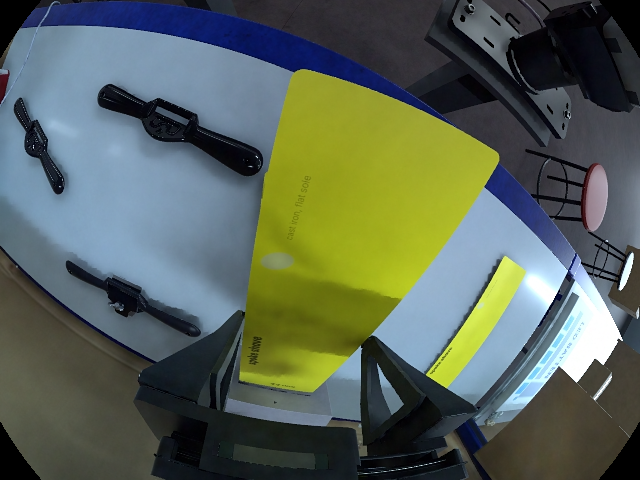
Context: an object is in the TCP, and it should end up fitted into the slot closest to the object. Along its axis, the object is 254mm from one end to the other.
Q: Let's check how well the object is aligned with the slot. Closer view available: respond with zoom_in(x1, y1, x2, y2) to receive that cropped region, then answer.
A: zoom_in(110, 120, 420, 430)
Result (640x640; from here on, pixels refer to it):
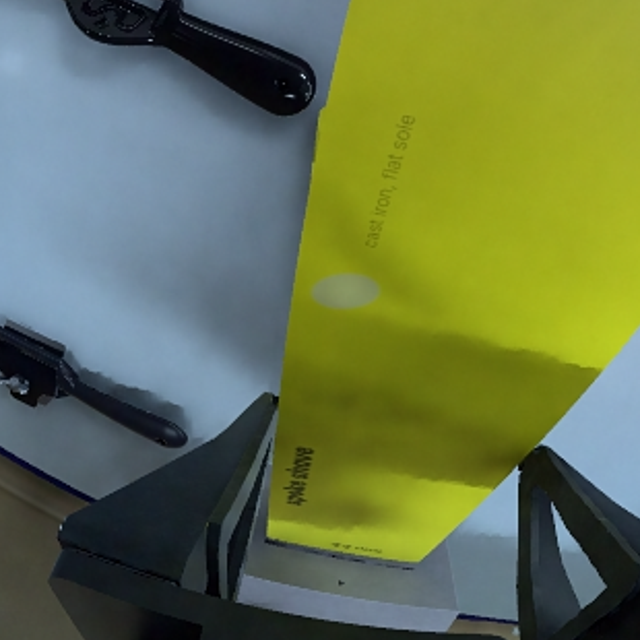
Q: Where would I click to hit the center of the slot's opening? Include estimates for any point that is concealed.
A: [341, 557]
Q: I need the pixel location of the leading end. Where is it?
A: [343, 551]
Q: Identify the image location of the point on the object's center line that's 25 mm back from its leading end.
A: [351, 538]
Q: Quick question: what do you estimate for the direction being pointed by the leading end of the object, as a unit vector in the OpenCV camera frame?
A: [-0.29, 0.73, 0.62]
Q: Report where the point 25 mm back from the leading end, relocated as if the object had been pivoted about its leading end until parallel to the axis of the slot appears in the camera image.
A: [356, 519]
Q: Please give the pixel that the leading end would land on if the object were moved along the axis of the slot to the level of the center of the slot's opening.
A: [341, 556]
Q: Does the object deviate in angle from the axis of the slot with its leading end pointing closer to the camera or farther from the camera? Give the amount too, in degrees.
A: 24° farther
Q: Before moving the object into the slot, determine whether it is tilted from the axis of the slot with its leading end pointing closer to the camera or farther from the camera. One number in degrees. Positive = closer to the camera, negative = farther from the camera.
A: -24
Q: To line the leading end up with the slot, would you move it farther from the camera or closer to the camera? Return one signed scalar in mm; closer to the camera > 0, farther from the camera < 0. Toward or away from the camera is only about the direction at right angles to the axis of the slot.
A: +0.5
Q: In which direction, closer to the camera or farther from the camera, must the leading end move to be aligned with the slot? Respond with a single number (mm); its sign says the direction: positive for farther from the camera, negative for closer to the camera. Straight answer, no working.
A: -0.5
